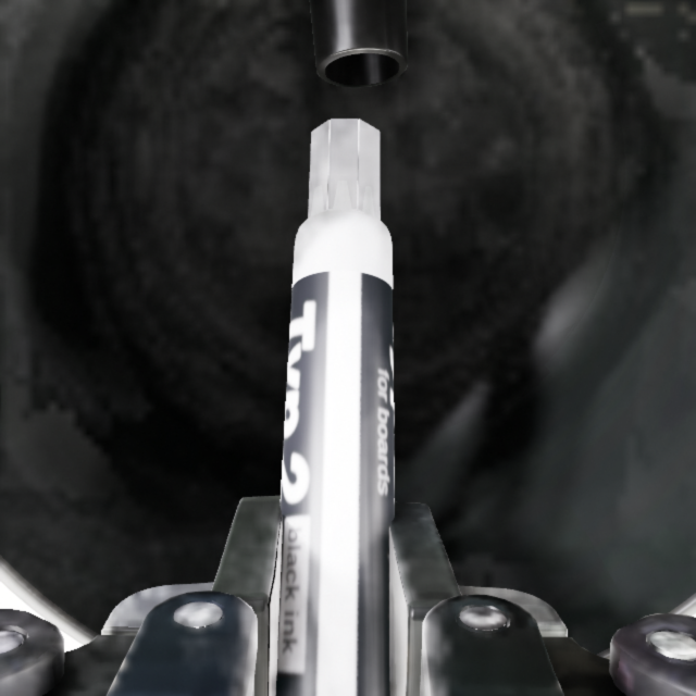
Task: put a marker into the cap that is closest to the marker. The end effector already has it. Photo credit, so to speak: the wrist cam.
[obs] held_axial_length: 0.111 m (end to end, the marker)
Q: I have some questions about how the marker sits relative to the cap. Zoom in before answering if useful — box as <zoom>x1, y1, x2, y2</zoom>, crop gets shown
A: <zoom>150, 0, 550, 400</zoom>
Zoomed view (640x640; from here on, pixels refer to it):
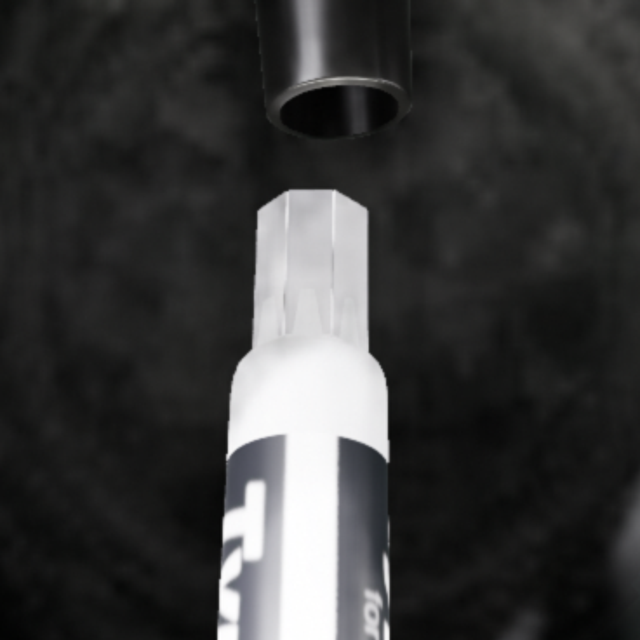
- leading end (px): [313, 223]
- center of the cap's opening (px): [339, 111]
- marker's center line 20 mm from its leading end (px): [310, 379]
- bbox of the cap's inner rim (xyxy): [279, 84, 399, 136]
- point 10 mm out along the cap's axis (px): [344, 200]
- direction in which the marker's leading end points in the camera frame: [0.02, -0.94, 0.34]
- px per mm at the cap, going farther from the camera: 3.9
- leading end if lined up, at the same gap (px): [344, 204]
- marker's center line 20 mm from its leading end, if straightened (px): [323, 396]
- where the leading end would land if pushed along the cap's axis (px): [308, 134]
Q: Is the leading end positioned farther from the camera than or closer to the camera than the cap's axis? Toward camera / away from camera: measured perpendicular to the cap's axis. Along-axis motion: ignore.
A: farther
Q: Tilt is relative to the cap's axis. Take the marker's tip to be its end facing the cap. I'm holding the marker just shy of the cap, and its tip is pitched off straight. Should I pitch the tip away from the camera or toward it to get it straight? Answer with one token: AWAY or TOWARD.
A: TOWARD
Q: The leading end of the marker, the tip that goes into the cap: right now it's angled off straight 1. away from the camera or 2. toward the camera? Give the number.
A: 1
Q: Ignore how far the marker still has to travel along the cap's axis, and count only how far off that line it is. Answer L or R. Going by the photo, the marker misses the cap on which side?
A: L
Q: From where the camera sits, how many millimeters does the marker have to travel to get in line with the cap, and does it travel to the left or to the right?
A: 4 mm, to the right
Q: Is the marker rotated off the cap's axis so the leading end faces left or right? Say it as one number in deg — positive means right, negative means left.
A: 4
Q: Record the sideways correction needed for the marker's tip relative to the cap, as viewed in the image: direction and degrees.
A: Left, 4°
